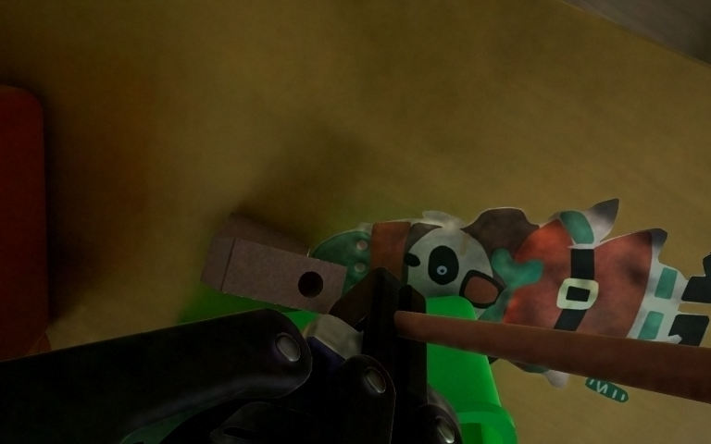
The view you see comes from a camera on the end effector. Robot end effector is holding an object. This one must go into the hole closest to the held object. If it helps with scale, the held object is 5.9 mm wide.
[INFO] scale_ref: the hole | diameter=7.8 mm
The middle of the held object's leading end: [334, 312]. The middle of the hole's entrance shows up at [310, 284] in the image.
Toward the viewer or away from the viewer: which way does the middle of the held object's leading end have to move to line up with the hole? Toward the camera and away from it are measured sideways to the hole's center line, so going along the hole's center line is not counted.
toward
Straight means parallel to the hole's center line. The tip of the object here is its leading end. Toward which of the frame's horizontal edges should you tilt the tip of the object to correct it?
Toward the top edge
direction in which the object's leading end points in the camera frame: [-0.40, 0.09, 0.91]
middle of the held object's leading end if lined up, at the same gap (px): [313, 285]
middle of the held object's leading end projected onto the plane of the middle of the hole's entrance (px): [331, 311]
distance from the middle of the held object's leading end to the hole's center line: 10.8 mm
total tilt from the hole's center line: 4°
